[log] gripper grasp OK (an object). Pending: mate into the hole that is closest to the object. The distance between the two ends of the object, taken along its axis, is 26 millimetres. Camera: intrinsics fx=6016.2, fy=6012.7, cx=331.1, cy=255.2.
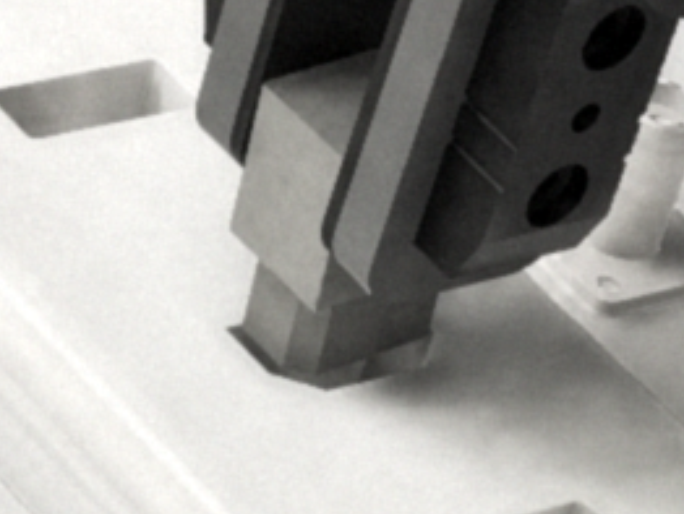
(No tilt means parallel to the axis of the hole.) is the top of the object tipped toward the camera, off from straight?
yes
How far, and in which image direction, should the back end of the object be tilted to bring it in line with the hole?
3° to the right
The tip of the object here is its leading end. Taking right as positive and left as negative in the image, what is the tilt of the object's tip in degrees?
3°
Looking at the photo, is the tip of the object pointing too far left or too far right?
It's pointing too far right.
